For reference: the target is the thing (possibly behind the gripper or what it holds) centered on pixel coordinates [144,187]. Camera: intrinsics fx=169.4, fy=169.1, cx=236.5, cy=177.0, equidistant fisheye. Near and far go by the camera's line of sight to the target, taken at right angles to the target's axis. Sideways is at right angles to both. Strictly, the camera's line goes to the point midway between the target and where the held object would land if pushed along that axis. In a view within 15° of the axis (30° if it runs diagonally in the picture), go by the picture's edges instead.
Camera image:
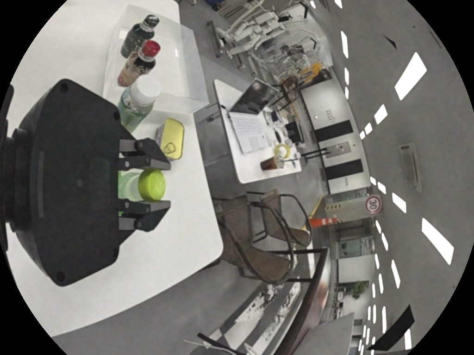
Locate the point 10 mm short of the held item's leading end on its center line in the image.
(156, 185)
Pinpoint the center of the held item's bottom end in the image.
(148, 185)
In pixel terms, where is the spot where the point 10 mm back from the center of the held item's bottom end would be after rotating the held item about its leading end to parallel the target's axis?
(152, 183)
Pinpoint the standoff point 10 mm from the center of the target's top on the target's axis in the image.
(147, 185)
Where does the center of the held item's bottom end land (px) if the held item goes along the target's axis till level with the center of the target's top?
(143, 187)
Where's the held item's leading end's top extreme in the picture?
(145, 169)
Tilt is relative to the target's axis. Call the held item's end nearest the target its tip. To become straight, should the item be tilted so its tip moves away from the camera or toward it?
It should be tilted so its tip moves away from the camera.
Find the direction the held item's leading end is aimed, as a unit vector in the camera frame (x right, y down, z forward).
[-0.99, 0.03, 0.15]
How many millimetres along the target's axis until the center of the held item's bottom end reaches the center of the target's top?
Can't tell exactly at this size: roughly 0 to 18 mm. A closer look would settle it.
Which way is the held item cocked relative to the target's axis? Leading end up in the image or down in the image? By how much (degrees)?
up, 18.1°
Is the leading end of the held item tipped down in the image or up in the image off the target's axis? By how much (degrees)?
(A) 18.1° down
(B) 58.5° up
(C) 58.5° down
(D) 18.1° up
D
